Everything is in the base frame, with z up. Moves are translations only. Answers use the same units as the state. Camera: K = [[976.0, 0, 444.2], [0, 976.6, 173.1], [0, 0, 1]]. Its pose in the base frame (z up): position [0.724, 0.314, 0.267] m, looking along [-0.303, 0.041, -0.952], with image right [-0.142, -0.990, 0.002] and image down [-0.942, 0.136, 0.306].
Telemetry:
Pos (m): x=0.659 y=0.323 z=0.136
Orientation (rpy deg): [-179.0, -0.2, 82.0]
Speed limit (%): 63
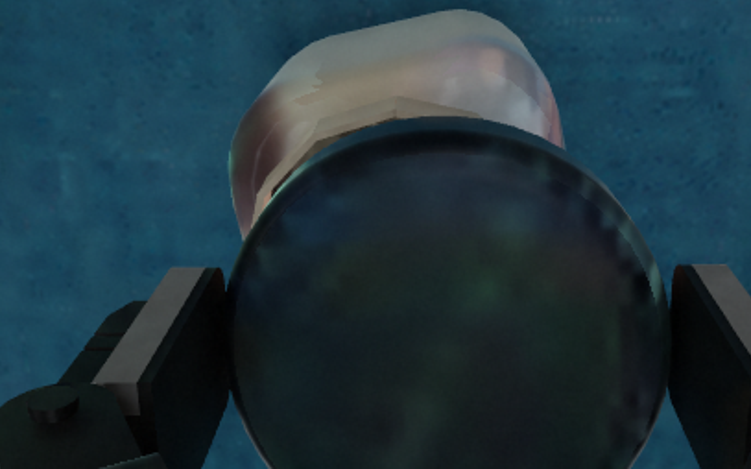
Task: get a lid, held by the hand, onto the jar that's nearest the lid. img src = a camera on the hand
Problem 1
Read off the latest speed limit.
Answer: 63%
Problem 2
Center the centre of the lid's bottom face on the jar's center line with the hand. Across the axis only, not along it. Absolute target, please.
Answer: x=0.655 y=0.331 z=0.136
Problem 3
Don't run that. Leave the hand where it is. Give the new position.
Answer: x=0.659 y=0.323 z=0.136
